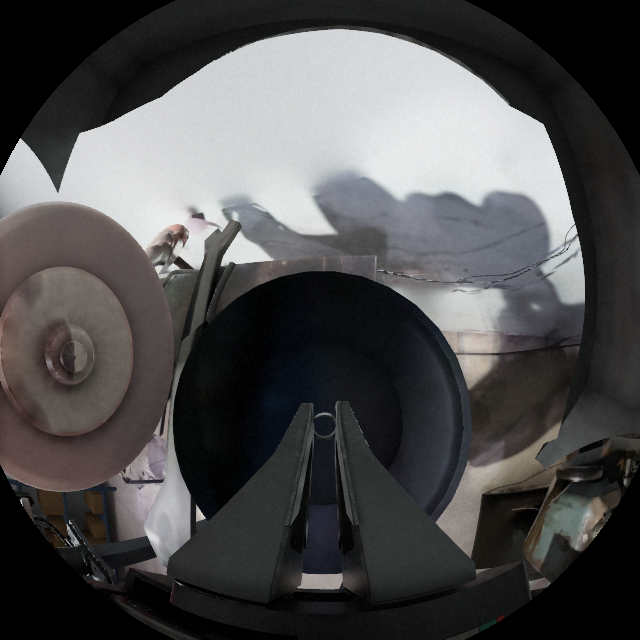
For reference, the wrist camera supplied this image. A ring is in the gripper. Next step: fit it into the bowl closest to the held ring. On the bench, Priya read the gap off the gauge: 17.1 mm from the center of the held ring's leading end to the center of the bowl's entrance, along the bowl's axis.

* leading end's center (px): (324, 425)
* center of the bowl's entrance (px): (289, 423)
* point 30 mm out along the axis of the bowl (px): (261, 423)
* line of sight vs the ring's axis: 12 deg
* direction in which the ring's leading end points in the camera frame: [0.02, 0.22, 0.98]
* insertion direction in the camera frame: [0.29, 0.38, 0.88]
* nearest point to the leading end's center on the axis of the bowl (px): (274, 423)
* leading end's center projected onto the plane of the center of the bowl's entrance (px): (333, 424)
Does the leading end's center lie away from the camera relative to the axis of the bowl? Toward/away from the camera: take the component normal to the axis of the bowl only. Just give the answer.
no
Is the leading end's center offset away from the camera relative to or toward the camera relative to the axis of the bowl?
toward
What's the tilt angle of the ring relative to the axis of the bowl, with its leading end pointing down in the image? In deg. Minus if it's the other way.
-12
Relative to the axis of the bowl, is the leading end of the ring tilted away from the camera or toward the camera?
away
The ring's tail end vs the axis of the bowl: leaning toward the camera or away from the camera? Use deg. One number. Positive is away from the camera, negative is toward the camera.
-15
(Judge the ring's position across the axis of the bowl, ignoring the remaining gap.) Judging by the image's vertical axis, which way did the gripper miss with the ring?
Down
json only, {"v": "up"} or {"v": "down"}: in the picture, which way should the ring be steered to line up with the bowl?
{"v": "up"}
